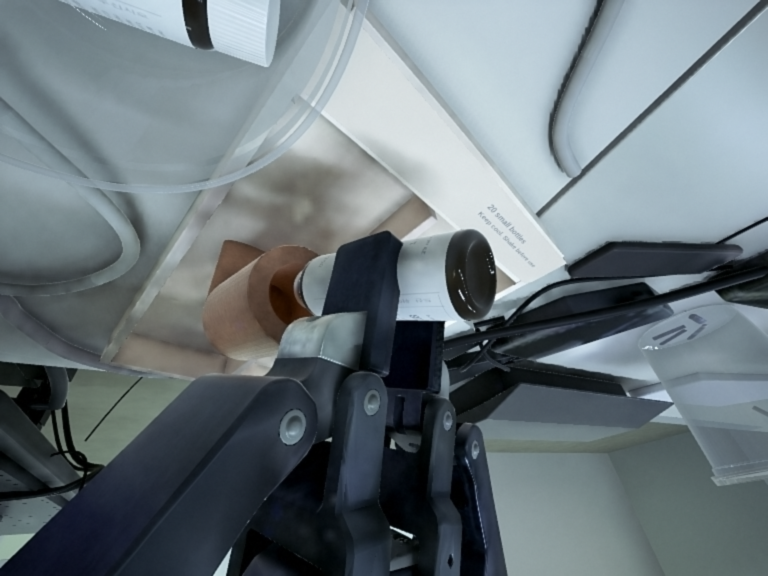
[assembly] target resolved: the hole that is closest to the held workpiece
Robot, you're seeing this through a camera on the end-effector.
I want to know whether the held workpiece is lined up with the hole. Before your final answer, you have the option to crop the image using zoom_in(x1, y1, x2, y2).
zoom_in(210, 40, 590, 420)
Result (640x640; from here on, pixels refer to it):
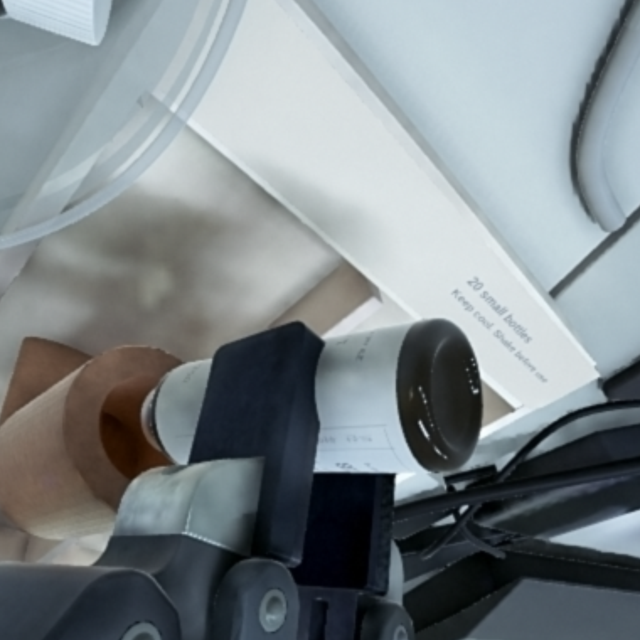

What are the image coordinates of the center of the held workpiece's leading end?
(170, 418)

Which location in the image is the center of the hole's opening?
(154, 430)

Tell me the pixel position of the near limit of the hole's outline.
(104, 451)

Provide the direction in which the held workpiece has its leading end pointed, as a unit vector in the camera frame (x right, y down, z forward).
[-0.77, 0.05, 0.64]

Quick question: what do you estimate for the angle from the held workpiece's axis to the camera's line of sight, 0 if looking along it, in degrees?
37 degrees

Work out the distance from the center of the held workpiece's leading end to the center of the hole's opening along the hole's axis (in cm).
1.31 cm

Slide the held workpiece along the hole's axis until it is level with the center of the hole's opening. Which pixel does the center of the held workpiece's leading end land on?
(142, 430)

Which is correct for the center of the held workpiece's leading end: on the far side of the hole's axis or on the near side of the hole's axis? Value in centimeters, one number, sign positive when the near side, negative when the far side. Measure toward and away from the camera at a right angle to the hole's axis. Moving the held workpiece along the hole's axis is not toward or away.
+0.32

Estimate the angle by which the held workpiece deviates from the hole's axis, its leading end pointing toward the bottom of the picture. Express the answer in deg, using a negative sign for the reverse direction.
-11

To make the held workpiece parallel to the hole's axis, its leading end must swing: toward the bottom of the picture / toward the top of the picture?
Down
